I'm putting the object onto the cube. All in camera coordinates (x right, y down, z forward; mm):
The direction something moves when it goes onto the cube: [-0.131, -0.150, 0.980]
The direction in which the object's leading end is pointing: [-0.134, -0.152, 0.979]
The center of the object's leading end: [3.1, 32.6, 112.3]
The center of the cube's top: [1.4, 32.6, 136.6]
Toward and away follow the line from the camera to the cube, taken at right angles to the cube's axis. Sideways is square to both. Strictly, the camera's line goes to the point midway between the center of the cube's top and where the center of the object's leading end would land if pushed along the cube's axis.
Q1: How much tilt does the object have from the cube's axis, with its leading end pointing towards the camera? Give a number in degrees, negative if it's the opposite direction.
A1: 0

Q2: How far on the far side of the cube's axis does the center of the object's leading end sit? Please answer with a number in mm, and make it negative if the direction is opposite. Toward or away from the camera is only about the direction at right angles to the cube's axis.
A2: -4

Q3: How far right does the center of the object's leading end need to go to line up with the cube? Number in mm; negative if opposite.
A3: 0
